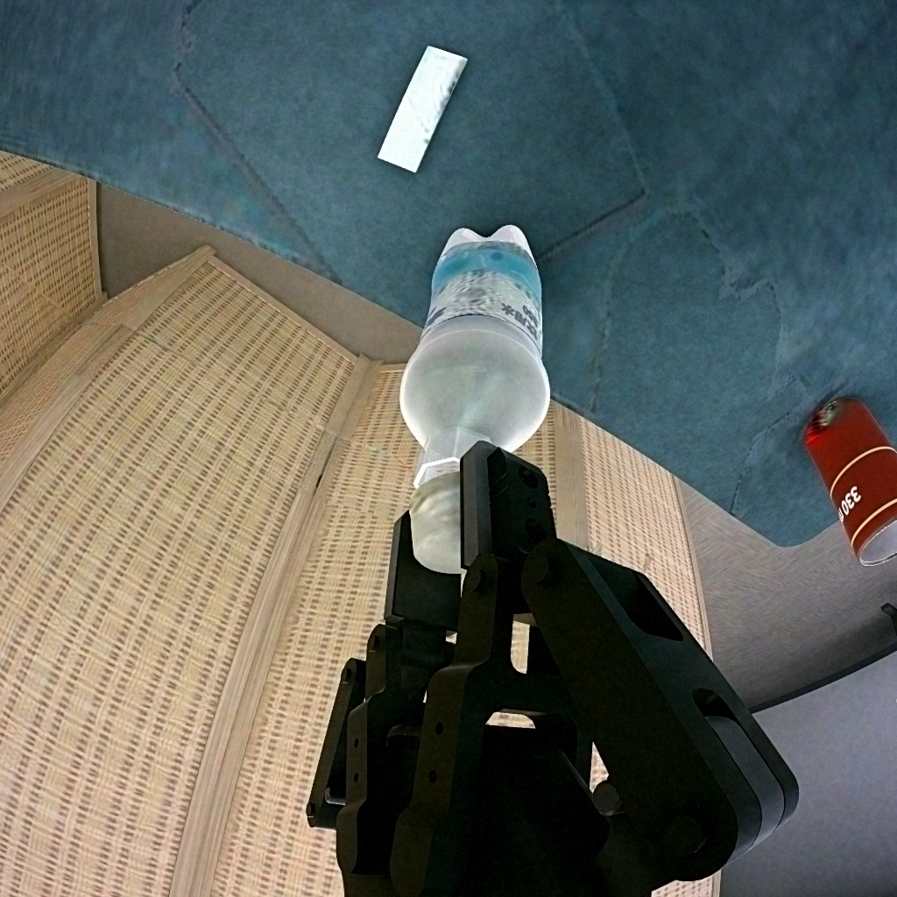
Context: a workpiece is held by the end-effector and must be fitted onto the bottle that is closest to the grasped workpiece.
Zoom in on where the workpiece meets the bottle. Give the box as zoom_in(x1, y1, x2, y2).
zoom_in(350, 360, 550, 560)
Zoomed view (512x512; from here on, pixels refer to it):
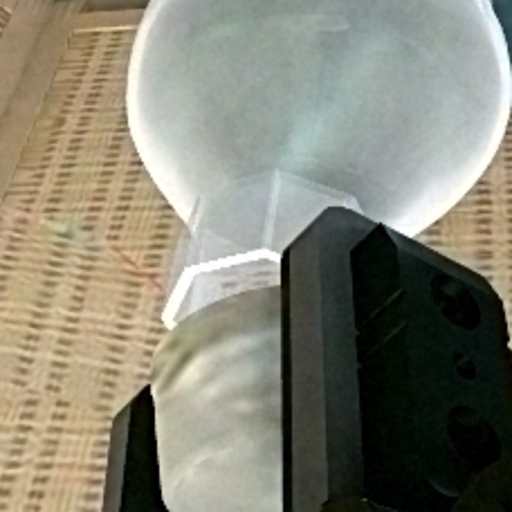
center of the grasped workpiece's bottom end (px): (284, 365)
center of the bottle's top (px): (268, 325)
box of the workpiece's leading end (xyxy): [150, 283, 416, 432]
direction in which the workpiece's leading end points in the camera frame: [-0.10, -0.76, 0.64]
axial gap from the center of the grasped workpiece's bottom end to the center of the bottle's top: 5.1 mm
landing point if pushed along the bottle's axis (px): (288, 332)

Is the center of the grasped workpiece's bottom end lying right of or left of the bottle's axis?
right

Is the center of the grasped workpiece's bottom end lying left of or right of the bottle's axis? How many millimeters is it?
right, 2.5 mm

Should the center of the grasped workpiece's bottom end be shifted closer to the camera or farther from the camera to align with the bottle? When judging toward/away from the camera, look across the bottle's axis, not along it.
closer

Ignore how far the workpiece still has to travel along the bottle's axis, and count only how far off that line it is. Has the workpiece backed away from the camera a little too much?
Yes

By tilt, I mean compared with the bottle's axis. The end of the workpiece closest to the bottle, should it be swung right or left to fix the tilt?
It should be swung right.

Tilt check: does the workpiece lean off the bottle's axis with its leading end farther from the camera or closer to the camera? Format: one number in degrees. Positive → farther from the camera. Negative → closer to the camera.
-4

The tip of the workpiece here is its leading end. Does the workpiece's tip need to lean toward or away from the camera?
It needs to lean away from the camera.
